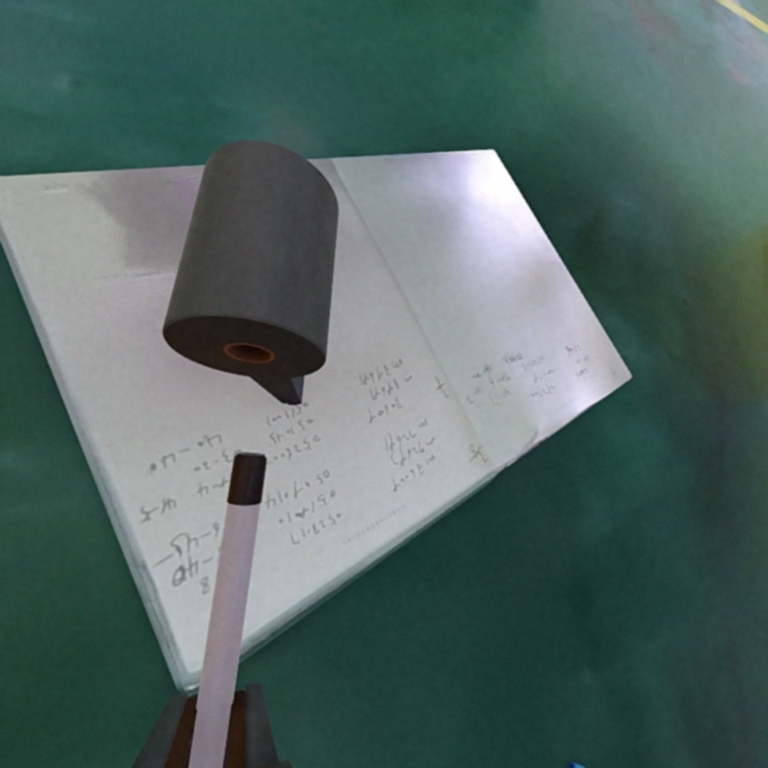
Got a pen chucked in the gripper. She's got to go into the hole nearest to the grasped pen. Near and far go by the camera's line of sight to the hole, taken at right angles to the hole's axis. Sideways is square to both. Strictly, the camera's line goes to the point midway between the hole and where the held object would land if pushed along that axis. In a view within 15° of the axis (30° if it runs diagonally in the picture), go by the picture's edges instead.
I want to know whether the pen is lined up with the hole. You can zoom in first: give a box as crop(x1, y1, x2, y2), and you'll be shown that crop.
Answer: crop(30, 210, 350, 530)
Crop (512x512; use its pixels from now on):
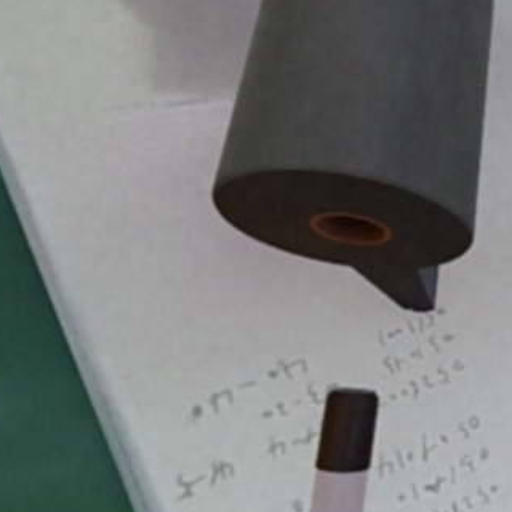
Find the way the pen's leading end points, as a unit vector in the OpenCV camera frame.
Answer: [0.10, -0.99, 0.11]
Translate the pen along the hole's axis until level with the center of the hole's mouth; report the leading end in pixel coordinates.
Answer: (377, 232)
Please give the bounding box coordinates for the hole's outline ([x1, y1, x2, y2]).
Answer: [316, 215, 385, 242]
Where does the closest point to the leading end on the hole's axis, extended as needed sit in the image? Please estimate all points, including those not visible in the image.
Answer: (325, 389)
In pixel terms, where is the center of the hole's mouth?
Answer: (351, 229)
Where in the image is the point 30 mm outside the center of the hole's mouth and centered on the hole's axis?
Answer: (323, 402)
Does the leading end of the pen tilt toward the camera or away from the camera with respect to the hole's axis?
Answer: toward
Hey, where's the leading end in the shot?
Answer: (354, 390)
